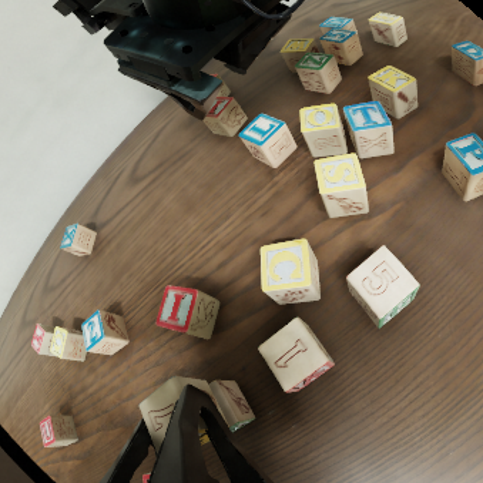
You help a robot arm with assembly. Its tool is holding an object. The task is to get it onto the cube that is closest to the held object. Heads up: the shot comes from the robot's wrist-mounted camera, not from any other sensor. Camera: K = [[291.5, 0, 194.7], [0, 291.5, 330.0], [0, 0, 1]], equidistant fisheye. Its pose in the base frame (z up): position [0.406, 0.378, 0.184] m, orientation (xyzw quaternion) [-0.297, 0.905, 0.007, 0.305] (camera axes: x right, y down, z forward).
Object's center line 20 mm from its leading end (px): [177, 416]
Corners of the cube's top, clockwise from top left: [181, 403], [213, 379], [237, 423], [201, 444]
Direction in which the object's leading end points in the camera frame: [0.60, 0.22, 0.77]
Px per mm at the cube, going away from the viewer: 1.4
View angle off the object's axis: 36.0°
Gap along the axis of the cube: 11.6 mm
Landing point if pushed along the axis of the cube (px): [210, 415]

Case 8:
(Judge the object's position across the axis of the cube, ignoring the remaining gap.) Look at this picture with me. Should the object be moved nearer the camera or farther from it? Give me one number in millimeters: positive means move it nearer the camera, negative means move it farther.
-2.0 mm

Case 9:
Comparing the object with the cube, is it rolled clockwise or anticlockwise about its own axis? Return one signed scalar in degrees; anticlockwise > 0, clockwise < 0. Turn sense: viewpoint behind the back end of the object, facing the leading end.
+1.8

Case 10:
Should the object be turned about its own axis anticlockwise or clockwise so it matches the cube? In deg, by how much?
1.8° clockwise

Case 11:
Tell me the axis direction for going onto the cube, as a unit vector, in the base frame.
[0.00, 0.00, -1.00]

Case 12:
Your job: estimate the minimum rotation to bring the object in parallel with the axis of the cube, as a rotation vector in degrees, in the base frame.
[-1, -5, 0]

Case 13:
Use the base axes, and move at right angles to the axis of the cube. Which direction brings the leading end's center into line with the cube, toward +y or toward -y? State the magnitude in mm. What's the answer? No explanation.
0.5 mm +y

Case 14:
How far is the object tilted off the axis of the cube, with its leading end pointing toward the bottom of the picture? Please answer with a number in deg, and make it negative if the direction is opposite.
+4.0
